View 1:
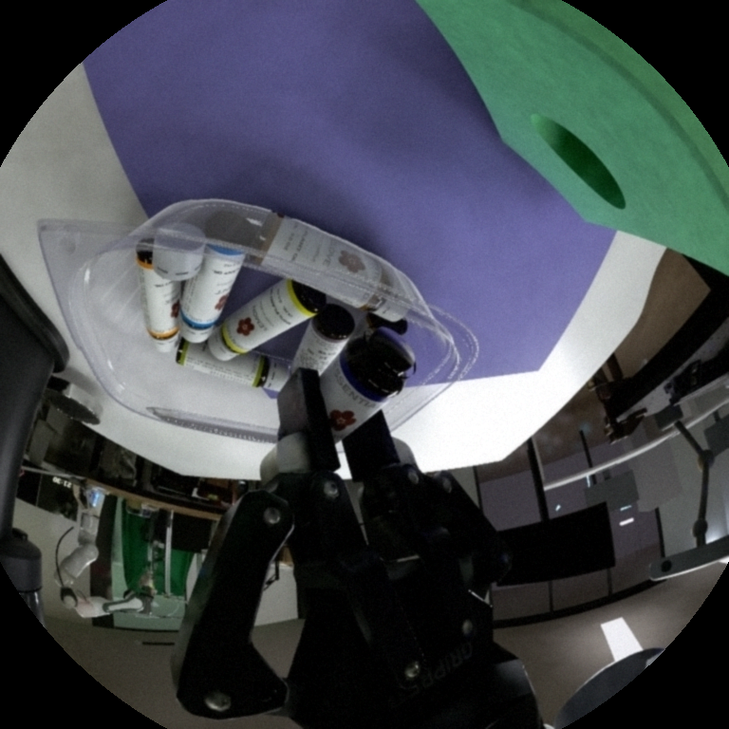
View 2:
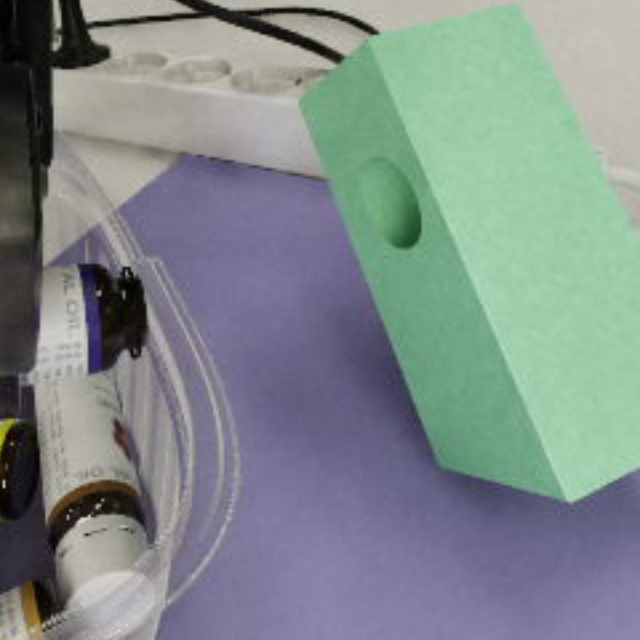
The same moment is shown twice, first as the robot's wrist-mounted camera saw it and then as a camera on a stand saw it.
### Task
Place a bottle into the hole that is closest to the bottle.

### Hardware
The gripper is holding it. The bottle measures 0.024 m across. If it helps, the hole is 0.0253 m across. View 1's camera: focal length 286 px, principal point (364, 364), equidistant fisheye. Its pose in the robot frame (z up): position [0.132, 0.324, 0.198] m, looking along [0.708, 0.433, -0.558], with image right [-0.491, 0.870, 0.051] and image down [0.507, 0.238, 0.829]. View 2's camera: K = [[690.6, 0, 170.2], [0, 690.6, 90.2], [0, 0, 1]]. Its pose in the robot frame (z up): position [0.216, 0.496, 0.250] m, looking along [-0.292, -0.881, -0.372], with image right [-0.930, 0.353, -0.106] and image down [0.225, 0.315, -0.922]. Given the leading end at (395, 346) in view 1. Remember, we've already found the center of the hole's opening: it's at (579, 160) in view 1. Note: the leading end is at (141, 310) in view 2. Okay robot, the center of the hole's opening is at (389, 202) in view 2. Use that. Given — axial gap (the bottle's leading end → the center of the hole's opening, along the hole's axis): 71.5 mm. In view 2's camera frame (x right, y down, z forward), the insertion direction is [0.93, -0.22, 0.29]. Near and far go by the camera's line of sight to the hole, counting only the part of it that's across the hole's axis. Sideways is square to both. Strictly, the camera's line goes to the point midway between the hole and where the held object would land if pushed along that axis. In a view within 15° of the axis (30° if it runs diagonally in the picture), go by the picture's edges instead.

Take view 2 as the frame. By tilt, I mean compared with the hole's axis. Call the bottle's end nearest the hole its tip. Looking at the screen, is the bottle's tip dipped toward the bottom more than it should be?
Yes

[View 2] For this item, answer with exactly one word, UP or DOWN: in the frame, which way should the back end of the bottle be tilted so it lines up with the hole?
DOWN

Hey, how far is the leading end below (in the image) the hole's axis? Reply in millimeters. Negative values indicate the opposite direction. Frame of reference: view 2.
5.8

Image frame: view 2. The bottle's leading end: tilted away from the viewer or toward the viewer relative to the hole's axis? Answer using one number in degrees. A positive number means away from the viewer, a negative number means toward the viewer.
-0.1
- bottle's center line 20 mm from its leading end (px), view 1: (359, 381)
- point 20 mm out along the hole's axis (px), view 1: (518, 222)
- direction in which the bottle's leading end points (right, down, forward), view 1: [0.57, -0.59, -0.57]
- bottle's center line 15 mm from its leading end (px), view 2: (75, 319)
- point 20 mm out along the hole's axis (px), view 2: (323, 223)
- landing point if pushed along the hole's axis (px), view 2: (398, 223)
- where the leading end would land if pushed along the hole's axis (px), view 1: (576, 166)
